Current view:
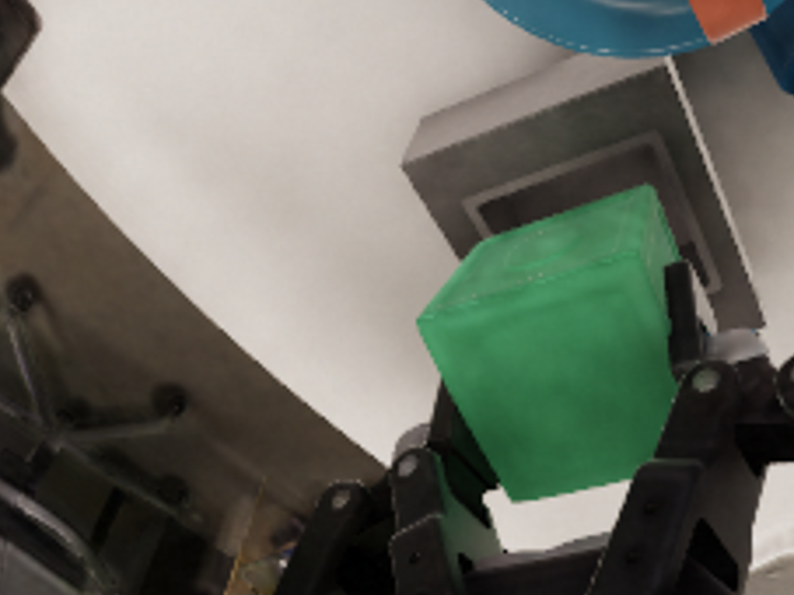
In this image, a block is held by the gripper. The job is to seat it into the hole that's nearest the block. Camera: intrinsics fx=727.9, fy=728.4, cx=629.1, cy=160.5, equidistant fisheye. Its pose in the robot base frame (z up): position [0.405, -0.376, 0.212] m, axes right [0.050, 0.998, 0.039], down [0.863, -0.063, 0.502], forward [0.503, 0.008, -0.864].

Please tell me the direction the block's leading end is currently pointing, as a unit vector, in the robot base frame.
[0.30, 0.12, -0.95]
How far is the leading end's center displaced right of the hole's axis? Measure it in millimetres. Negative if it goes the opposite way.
-0.3
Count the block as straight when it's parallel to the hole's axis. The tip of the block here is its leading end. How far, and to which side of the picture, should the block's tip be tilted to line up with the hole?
8° to the left
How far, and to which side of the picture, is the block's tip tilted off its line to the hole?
8° to the right
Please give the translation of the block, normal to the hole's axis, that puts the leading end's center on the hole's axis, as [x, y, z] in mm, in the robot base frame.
[-0.9, 0.4, 0.0]
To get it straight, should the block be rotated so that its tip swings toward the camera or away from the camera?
Toward the camera
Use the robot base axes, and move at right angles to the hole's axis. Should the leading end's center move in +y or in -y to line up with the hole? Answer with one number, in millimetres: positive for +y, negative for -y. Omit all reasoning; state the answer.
0.4
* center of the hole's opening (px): (598, 247)
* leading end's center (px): (597, 296)
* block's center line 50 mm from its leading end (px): (567, 385)
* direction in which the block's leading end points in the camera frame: [0.09, -0.22, 0.97]
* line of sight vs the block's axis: 25°
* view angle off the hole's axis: 37°
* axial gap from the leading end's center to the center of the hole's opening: 22.1 mm
